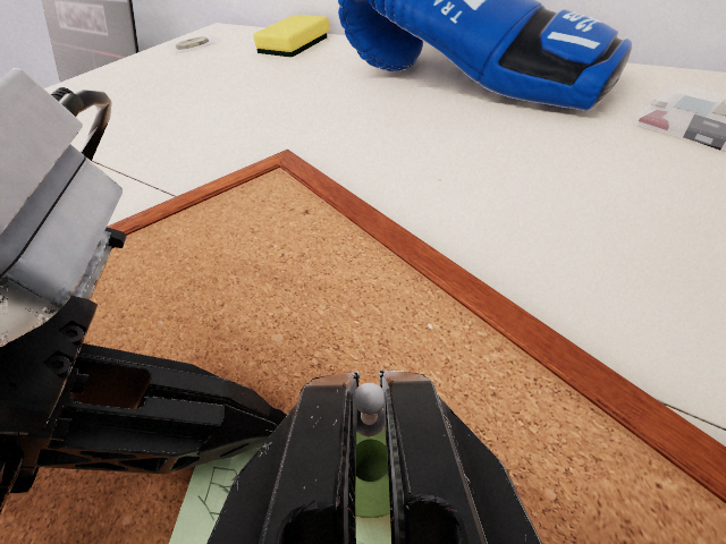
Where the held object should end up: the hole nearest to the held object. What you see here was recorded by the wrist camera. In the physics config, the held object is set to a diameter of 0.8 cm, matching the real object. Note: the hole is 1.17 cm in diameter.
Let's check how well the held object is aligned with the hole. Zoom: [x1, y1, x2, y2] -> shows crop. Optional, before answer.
[290, 350, 440, 500]
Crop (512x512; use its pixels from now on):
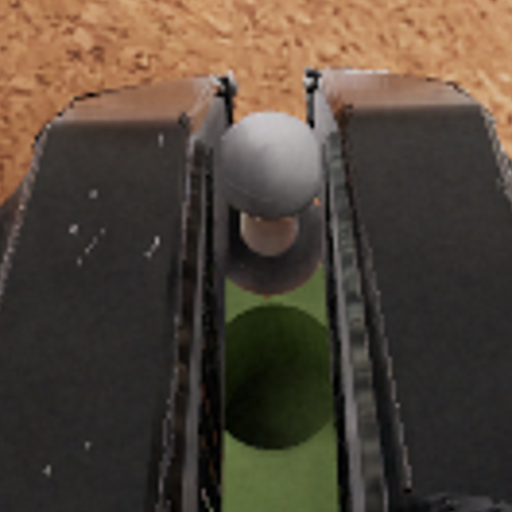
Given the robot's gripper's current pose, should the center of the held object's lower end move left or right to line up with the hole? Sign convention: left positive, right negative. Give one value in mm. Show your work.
Lower end at (266, 300), hole at (273, 374)
Gap along the axis ≈ 15.9 mm
Pushed straight in, it lands at (282, 376)
Its miss has a component of 8.6 px right
Scale that way ≈ 12.04 px/mm
Offset = 8.6 / 12.04 = 0.7 mm
Answer: 0.7
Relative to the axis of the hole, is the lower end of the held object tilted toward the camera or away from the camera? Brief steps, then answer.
Lower end at (266, 300)
20 mm back along its center line: (270, 184)
If it were straight, that would be at (241, 176)
The difference has a component of 13.8 px toward the camera
At about 14.69 px/mm, that's 13.8 / 14.69 = 0.9 mm
Its top leans asin(0.9 / 20) = 3° that way, so its lower end points away from the camera
Answer: away
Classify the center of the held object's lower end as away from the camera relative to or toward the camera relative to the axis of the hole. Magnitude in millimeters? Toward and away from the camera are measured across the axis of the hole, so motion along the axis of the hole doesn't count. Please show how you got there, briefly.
Lower end at (266, 300), hole at (273, 374)
Gap along the axis ≈ 15.9 mm
Pushed straight in, it lands at (282, 376)
Its miss has a component of 4.4 px toward the camera
Scale that way ≈ 12.52 px/mm
Offset = 4.4 / 12.52 = 0.4 mm
Answer: toward, 0.4 mm
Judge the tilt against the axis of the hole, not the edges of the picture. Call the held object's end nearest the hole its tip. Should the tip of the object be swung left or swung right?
It should be swung right.
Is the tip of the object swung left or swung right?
It's swung left.
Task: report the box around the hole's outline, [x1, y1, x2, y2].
[203, 304, 342, 449]
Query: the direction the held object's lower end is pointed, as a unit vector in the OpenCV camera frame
[0.00, 0.68, 0.73]
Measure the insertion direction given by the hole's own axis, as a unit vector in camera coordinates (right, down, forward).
[0.09, 0.70, 0.71]
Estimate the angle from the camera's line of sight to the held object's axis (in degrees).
20 deg
